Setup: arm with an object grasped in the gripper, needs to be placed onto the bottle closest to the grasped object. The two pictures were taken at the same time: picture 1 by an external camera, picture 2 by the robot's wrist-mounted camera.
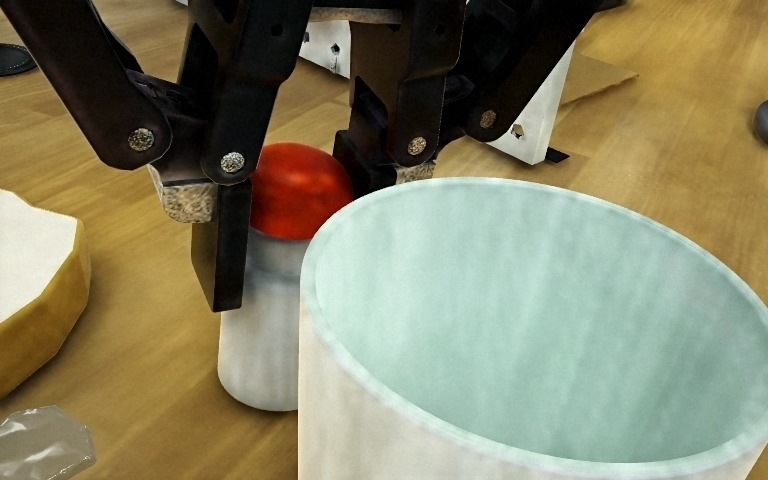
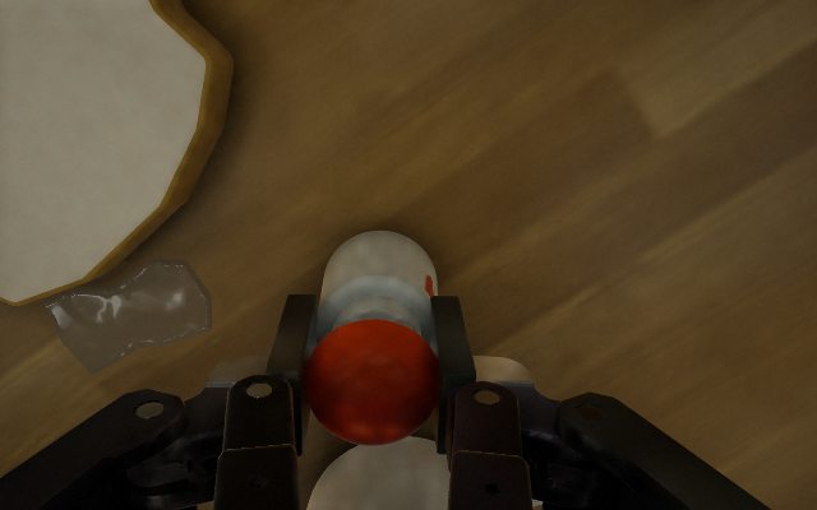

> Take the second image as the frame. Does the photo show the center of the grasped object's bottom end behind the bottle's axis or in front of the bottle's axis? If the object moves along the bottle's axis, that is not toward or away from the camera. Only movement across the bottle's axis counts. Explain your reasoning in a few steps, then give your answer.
The second image: leading end at (373, 374), bottle at (375, 353)
The first image: leading end at (291, 202), bottle at (287, 218)
Let g be the gap along the axis, d the offset away from the second image's camera, and s the offset to the right in the second image
s ≈ -0.2 mm
In the second image it looks 4.7 mm out along the axis: 0.42 g + 0.91 d = 4.7
In the first image it looks 4.0 mm out along the axis: 0.86 g - 0.48 d + 0.16 s = 4.0
Solving: g = 6.0 mm, d = 2.4 mm
So: behind
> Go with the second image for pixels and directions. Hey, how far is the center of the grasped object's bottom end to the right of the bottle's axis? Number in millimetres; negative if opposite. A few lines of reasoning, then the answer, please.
Leading end at (373, 374), bottle at (375, 353)
Gap along the axis ≈ 6.0 mm
Pushed straight on, it lands at (374, 363)
Its miss has a component of 0.7 px to the left
Scale that way ≈ 4.29 px/mm
Offset = 0.7 / 4.29 = 0.2 mm
So: -0.2
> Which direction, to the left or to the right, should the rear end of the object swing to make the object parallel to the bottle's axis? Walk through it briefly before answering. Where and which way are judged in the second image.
Leading end at (373, 374)
10 mm back along its center line: (372, 402)
If it were straight, that would be at (371, 396)
The difference has a component of 1.6 px to the right
At about 4.74 px/mm, that's 1.6 / 4.74 = 0.3 mm
Its rear end leans asin(0.3 / 10) = 2° that way, so its leading end points to the left
So: left
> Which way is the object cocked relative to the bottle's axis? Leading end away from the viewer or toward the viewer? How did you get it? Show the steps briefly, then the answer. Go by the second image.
Leading end at (373, 374)
10 mm back along its center line: (372, 402)
If it were straight, that would be at (371, 396)
The difference has a component of 6.3 px away from the viewer
At about 4.25 px/mm, that's 6.3 / 4.25 = 1.5 mm
Its rear end leans asin(1.5 / 10) = 9° that way, so its leading end points toward the viewer
So: toward
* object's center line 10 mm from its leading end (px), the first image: (296, 168)
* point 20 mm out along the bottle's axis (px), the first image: (292, 146)
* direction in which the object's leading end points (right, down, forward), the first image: [-0.20, 0.76, 0.61]
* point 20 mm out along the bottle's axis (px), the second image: (372, 395)
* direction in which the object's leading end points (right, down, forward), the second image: [-0.04, -0.42, 0.91]
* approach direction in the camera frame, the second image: [-0.02, -0.28, 0.96]
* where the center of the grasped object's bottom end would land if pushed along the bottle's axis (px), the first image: (290, 223)
